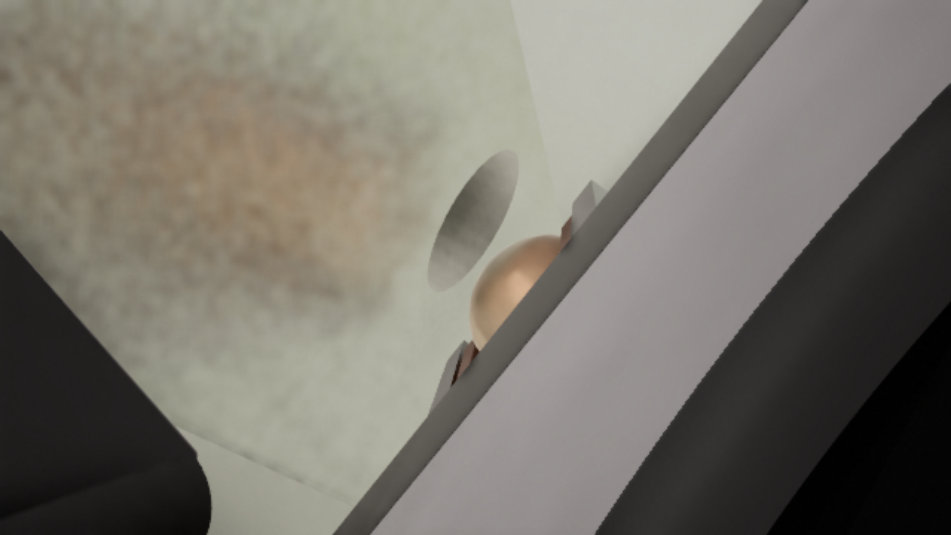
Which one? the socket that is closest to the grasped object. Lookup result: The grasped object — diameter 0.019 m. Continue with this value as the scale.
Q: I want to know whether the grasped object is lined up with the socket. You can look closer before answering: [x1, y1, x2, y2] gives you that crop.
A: [250, 0, 600, 350]
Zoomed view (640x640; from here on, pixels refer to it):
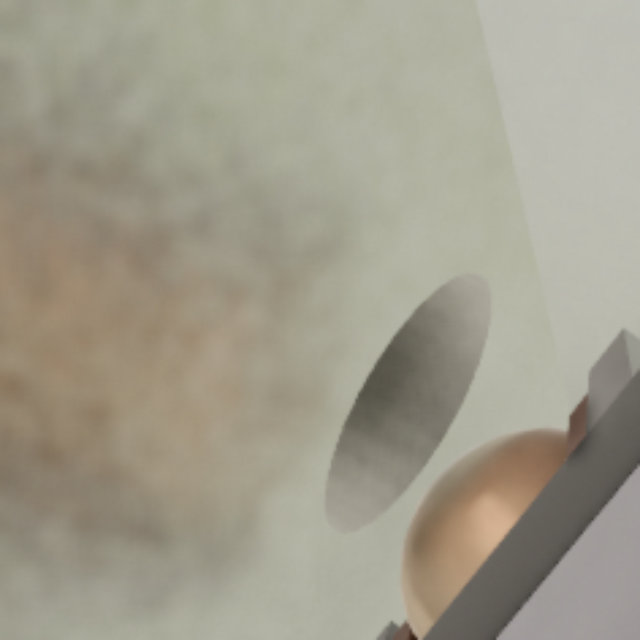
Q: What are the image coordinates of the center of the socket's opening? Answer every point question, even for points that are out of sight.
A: (410, 405)
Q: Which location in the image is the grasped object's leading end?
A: (446, 478)
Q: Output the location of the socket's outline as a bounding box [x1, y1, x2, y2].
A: [324, 273, 491, 532]
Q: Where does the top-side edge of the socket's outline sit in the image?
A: (484, 276)
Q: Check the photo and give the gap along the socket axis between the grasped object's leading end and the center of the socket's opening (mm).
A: 7.1 mm
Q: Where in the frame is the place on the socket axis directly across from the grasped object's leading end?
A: (494, 452)
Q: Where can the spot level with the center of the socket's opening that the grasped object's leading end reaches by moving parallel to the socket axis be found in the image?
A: (360, 428)
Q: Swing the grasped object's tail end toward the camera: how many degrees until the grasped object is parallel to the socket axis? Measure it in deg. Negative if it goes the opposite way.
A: -1
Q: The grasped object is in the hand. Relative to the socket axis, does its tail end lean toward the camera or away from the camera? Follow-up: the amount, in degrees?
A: toward, 1°
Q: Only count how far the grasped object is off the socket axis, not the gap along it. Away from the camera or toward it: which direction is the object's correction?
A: Away from the camera.
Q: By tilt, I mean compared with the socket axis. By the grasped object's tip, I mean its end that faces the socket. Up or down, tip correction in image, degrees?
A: Down 13°
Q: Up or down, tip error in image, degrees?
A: Up 13°
